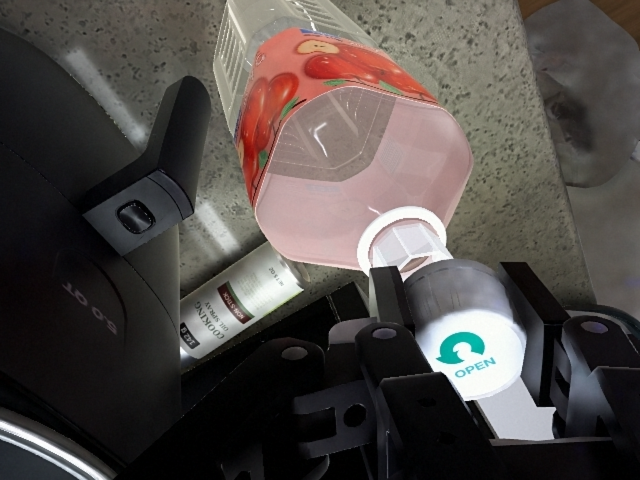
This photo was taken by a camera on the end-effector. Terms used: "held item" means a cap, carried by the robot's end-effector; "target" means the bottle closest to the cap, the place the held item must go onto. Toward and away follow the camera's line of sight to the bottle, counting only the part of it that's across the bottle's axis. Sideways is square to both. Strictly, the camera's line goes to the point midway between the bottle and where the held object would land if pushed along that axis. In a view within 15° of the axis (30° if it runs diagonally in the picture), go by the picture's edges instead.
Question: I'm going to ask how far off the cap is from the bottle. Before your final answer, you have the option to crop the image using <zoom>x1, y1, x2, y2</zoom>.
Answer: <zoom>290, 140, 580, 430</zoom>
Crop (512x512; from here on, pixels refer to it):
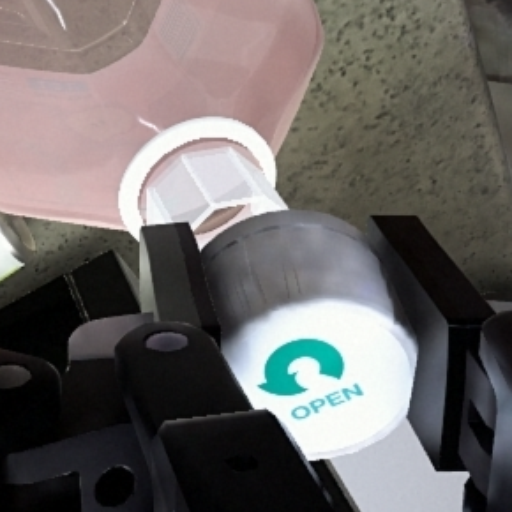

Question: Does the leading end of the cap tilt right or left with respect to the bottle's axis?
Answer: right

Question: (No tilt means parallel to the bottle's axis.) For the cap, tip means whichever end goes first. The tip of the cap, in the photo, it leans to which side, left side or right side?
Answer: right

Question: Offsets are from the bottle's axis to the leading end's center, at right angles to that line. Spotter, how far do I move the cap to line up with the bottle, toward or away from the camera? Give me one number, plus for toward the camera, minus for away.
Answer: -15.2 mm

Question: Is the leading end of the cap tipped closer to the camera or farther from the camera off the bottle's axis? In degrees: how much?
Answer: farther, 9 degrees

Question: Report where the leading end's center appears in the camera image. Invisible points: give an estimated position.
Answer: [283, 294]

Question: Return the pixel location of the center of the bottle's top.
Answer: [235, 251]

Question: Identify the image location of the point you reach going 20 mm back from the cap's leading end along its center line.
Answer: [308, 382]

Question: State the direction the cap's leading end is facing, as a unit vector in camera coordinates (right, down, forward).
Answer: [0.01, -0.51, 0.86]

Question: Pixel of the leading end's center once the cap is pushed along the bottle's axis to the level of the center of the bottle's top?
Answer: [214, 190]
